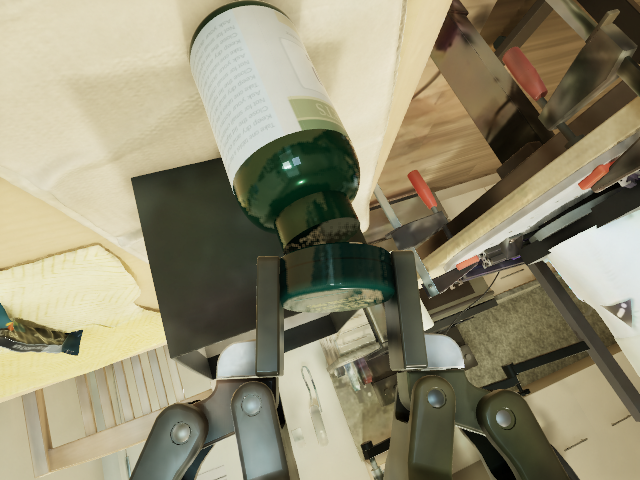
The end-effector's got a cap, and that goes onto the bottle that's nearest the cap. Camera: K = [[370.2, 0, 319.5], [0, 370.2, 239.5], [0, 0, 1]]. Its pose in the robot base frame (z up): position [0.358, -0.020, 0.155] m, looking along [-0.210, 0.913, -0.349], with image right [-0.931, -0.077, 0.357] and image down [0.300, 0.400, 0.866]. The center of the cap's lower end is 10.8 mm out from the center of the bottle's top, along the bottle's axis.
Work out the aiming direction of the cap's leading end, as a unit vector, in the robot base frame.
[-0.29, -0.04, -0.96]
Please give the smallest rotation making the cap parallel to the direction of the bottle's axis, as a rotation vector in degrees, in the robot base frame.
[2, -17, 0]
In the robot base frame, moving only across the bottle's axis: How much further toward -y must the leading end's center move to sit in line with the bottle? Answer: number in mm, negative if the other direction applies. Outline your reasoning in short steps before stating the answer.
Move to the right ≈ -0.5 mm, along [-0.97, -0.23, 0.00]
Move away from the viewer ≈ 4.1 mm, along [-0.23, 0.97, 0.00]
y: -0.5 × -0.23 + 4.1 × 0.97 = 4.1 mm
So: -4.1
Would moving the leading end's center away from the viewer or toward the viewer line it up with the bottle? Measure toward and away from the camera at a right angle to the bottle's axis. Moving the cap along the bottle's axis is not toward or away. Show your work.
Leading end at (333, 262), bottle at (322, 239)
Gap along the axis ≈ 10.8 mm
Pushed straight on, it lands at (322, 235)
Its miss has a component of 3.9 px toward the viewer
Scale that way ≈ 0.97 px/mm
Offset = 3.9 / 0.97 = 4.0 mm
So: Away
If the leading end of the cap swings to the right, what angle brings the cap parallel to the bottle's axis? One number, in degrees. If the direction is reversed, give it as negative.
-17
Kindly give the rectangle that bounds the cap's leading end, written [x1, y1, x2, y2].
[276, 241, 390, 277]
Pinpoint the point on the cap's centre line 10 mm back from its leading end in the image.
(335, 290)
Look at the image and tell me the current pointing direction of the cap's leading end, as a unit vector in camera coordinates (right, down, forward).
[-0.07, -0.93, 0.36]
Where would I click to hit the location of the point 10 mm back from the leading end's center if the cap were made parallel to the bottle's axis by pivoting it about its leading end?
(344, 288)
